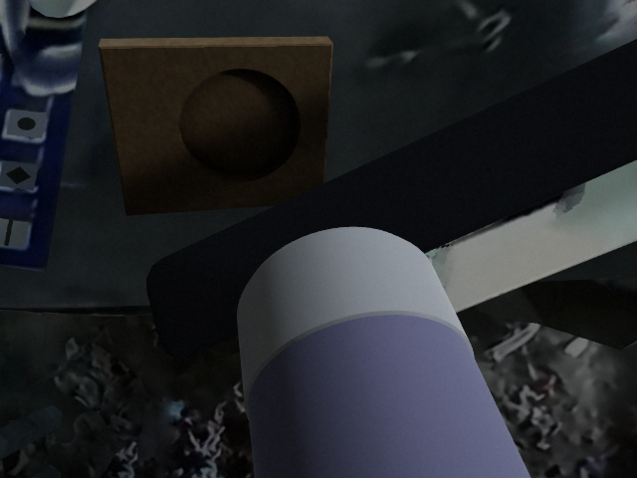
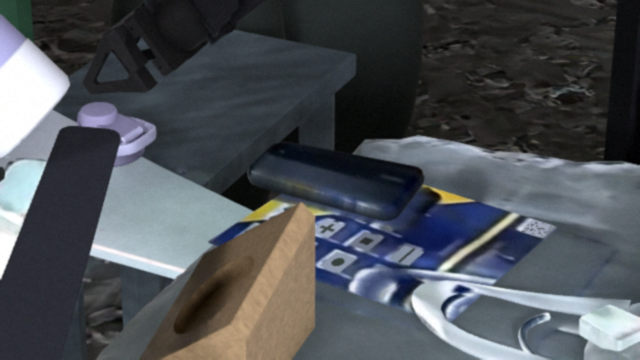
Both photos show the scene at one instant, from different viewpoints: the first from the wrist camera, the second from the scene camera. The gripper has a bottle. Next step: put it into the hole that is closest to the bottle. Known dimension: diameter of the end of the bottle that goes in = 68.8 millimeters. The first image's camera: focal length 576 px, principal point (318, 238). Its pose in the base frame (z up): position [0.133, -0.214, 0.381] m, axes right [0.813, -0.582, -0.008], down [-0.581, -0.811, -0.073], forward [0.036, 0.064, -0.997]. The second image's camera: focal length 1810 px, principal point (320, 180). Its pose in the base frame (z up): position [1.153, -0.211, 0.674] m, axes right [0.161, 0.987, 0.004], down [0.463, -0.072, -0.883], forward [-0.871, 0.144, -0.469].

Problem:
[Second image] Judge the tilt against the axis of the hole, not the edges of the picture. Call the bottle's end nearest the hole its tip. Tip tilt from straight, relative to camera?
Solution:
5° toward the camera.
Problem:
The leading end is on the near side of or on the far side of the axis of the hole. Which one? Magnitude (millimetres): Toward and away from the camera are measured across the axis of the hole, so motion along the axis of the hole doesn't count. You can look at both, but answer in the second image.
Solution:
17.8 mm to the near side
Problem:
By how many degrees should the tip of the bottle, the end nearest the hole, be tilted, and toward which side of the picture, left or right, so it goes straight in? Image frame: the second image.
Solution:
3° to the left
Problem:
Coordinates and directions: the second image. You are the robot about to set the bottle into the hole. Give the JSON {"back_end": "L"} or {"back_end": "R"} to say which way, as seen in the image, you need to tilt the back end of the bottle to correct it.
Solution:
{"back_end": "R"}
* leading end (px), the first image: (335, 295)
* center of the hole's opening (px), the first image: (240, 128)
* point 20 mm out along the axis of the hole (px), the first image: (244, 143)
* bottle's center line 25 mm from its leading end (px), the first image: (351, 353)
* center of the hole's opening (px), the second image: (213, 294)
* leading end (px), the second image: (35, 122)
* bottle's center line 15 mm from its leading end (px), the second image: (18, 105)
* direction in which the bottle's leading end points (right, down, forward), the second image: [0.70, 0.68, 0.20]
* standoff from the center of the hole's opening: 164.9 mm
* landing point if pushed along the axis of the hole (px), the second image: (213, 305)
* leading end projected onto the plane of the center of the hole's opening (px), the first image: (267, 111)
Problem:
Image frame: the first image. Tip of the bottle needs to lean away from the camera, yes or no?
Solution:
Yes
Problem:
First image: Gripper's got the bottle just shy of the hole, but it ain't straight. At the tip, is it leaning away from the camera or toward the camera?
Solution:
Toward
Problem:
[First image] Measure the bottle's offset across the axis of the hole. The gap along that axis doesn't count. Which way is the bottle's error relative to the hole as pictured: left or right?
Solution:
Right
